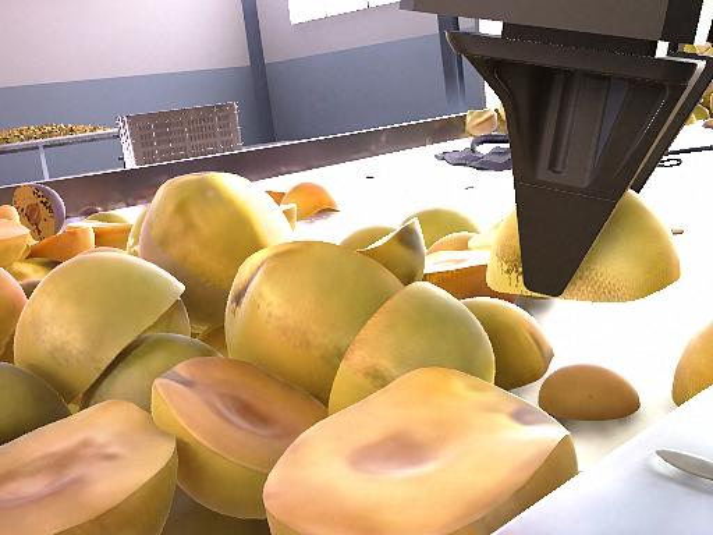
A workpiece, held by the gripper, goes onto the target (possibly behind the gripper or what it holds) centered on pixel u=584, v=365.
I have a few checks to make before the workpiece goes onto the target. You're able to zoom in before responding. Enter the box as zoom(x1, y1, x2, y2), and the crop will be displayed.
zoom(433, 160, 713, 440)
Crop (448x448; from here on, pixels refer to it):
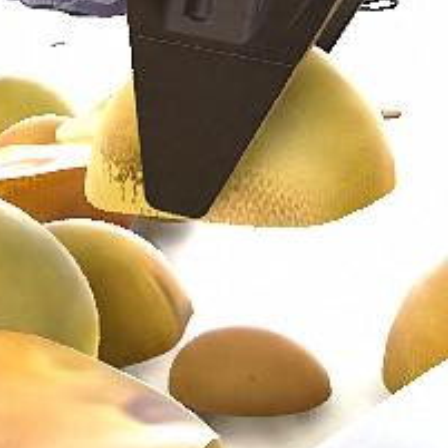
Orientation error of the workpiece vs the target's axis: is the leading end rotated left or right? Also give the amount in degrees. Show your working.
Leading end at (234, 189)
10 mm back along its center line: (235, 140)
If it were straight, that would be at (230, 139)
The difference has a component of 4.6 px right
At about 5.24 px/mm, that's 4.6 / 5.24 = 0.9 mm
Its upper end leans asin(0.9 / 10) = 5° that way, so its leading end points left
So: 5° left
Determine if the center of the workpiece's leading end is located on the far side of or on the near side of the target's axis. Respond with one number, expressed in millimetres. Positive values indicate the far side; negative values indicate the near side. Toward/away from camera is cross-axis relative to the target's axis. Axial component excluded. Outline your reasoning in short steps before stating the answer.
Leading end at (234, 189), target at (242, 328)
Gap along the axis ≈ 32.0 mm
Pushed straight on, it lands at (245, 341)
Its miss has a component of 13.5 px to the near side
Scale that way ≈ 1.63 px/mm
Offset = 13.5 / 1.63 = 8.3 mm
So: -8.3
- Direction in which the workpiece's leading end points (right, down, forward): [0.04, 0.97, 0.24]
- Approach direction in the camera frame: [0.12, 0.97, 0.20]
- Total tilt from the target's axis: 5°
